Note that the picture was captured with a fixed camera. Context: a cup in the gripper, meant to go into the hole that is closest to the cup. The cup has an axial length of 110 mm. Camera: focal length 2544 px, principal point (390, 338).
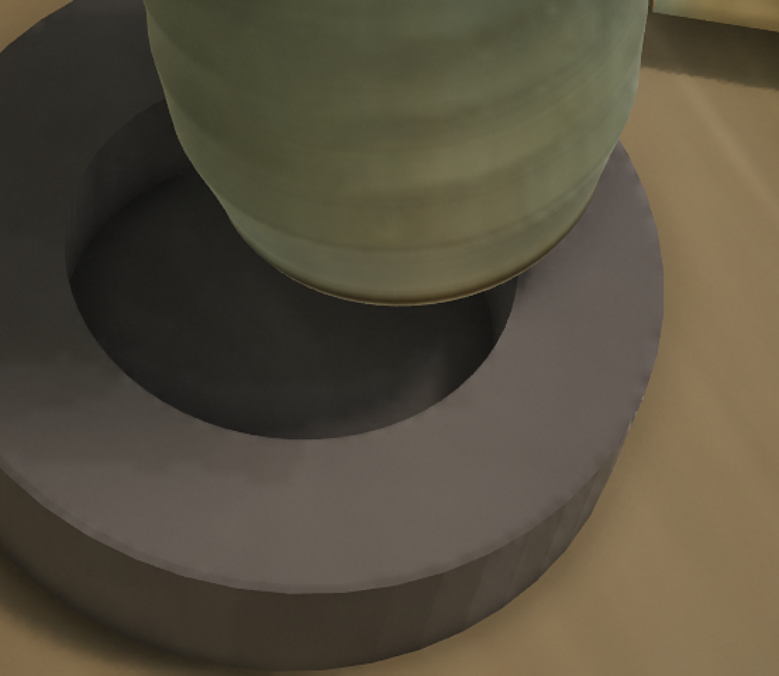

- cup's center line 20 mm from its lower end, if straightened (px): (426, 89)
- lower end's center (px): (410, 161)
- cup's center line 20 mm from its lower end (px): (402, 84)
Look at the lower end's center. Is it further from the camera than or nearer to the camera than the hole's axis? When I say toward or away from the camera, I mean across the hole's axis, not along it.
further
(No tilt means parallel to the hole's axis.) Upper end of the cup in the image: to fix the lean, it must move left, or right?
right
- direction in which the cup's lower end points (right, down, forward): [0.07, 0.55, 0.83]
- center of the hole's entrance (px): (293, 248)
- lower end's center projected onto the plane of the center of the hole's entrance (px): (401, 196)
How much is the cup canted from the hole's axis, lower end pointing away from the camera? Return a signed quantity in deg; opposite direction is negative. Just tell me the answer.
-1.1
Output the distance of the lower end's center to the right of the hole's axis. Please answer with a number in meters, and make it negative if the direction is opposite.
0.016
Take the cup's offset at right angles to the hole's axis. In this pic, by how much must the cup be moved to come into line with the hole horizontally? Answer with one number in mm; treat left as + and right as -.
+16 mm
